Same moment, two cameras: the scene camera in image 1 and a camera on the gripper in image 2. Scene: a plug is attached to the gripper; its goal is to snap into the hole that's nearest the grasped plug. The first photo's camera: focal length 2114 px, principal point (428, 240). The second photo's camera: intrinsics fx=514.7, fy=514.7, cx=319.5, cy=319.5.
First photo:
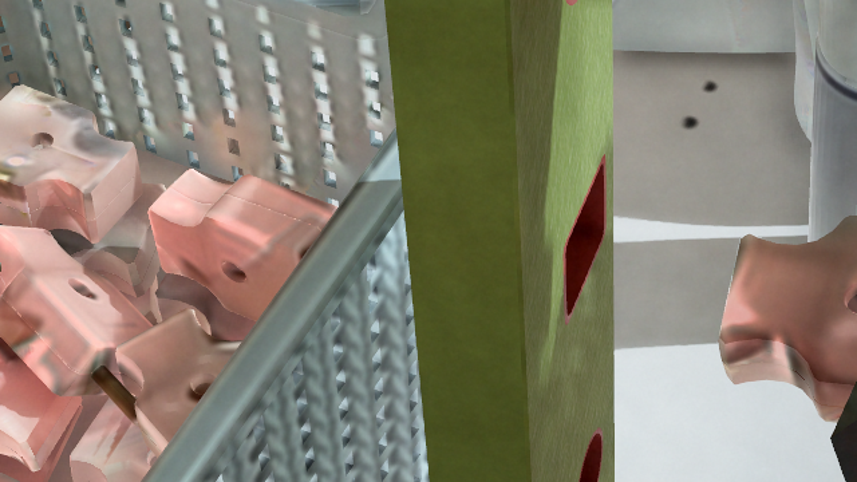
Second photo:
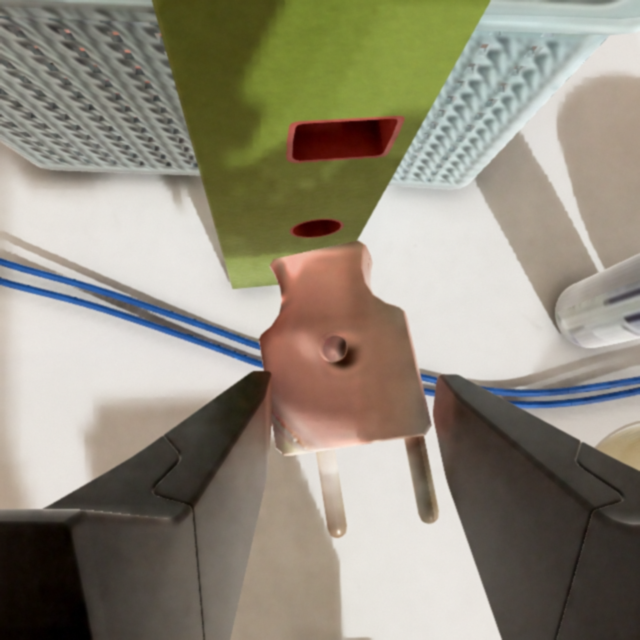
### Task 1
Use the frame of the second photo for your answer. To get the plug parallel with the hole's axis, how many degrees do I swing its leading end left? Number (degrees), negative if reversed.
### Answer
-2
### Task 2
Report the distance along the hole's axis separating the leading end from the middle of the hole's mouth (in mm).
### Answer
27.7 mm
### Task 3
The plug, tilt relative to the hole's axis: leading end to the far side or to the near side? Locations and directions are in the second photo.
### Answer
far side
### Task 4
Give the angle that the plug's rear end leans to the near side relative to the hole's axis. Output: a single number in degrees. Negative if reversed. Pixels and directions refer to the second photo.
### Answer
7
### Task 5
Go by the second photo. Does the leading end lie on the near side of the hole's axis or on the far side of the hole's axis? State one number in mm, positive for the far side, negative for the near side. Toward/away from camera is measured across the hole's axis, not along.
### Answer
0.1
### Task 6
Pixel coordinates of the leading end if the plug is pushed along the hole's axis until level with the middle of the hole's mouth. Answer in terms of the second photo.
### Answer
(307, 146)
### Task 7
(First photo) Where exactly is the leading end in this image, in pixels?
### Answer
(732, 308)
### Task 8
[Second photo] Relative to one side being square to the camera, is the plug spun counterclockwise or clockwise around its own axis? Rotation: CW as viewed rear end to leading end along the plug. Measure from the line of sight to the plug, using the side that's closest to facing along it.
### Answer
counterclockwise
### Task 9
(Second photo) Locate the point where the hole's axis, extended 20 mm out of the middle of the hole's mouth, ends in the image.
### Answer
(353, 221)
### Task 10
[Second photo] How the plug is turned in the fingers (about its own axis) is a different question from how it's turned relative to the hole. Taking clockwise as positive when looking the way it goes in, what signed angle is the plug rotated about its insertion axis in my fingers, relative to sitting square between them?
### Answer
-14°
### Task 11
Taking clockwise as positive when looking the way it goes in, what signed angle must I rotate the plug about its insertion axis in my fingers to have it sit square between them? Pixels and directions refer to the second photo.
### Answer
14°
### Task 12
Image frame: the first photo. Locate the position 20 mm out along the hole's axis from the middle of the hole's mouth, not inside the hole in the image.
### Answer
(699, 261)
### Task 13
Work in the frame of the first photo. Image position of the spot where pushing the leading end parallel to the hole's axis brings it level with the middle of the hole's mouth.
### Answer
(572, 278)
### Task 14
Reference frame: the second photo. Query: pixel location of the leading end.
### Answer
(321, 258)
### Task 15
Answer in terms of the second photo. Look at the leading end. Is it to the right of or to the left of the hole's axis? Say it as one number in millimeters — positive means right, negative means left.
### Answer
-8.4
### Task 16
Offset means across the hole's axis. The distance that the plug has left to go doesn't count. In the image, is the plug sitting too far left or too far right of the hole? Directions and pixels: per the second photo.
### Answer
Left
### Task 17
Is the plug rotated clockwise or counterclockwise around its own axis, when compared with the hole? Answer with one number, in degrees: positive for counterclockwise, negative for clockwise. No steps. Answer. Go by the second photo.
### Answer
18
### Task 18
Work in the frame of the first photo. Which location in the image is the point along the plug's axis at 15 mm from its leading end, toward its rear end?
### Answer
(821, 317)
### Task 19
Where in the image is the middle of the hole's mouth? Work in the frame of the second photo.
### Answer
(342, 141)
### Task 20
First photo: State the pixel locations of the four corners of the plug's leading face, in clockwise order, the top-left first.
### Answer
(737, 228), (750, 274), (726, 388), (712, 345)
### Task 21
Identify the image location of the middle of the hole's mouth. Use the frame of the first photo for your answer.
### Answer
(585, 240)
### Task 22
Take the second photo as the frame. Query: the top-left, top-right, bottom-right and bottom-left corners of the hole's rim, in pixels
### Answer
(294, 124), (400, 118), (382, 155), (290, 161)
